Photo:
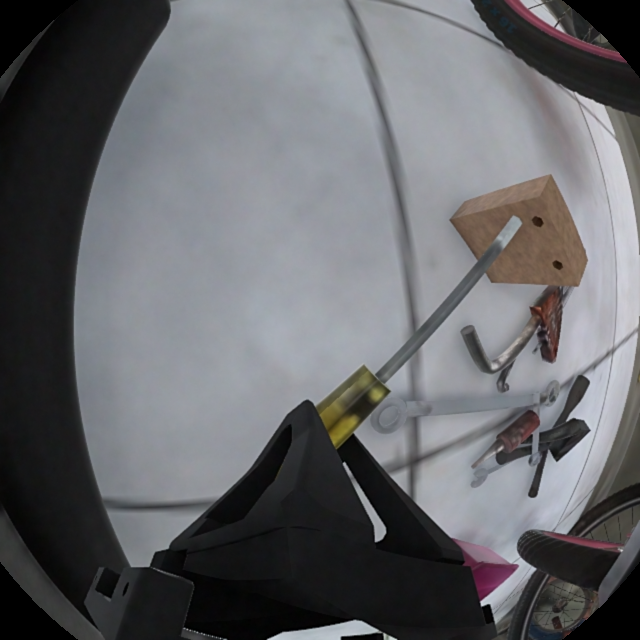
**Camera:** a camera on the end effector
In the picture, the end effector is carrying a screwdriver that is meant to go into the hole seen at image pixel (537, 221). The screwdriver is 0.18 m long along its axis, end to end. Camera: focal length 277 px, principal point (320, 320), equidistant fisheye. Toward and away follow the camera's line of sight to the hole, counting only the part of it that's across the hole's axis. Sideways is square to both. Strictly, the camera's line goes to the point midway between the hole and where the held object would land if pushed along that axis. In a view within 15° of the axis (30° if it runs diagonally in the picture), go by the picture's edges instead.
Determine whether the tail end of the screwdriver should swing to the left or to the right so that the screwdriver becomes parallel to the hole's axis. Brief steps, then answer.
Leading end at (516, 220)
50 mm back along its center line: (458, 296)
If it were straight, that would be at (466, 295)
The difference has a component of 6.9 px to the left
At about 2.45 px/mm, that's 6.9 / 2.45 = 2.8 mm
Its tail end leans asin(2.8 / 50) = 3° that way, so its leading end points to the right
Final answer: Right
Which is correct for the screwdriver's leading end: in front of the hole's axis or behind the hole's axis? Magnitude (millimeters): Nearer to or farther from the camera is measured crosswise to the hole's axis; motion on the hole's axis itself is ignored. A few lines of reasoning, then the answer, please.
Leading end at (516, 220), hole at (537, 221)
Gap along the axis ≈ 25.0 mm
Pushed straight in, it lands at (532, 193)
Its miss has a component of 20.0 px toward the viewer
Scale that way ≈ 1.32 px/mm
Offset = 20.0 / 1.32 = 15.2 mm
Final answer: In front, 15.2 mm
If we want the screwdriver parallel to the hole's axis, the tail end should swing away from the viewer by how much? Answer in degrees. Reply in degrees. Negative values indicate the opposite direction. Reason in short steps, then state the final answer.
If it were straight, the screwdriver would be seen about 45° from end-on
It's seen about 51° from end-on
Its tail end leans 51 - 45 = 6° away from the viewer, so its leading end points toward the viewer
Final answer: -6
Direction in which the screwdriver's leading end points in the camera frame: [0.69, -0.72, -0.07]
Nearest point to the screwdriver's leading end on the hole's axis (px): (522, 249)
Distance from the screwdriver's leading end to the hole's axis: 18.1 mm
